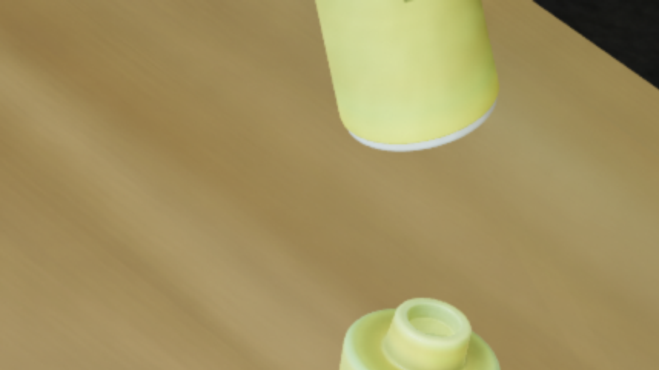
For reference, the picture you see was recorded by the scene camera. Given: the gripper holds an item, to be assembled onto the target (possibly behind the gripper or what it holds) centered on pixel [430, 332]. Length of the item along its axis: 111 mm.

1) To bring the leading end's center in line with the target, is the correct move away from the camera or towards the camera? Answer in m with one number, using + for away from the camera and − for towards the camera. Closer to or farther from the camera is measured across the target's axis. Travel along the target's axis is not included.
-0.006
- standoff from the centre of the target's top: 0.025 m
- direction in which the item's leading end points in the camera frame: [0.20, 0.80, 0.57]
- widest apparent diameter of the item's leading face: 161 px
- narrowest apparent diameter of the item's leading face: 83 px

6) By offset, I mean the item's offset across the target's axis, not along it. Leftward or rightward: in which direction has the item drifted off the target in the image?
Leftward
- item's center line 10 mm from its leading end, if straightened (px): (442,36)
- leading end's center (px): (421,110)
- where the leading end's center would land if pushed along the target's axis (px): (371,286)
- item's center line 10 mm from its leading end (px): (405,35)
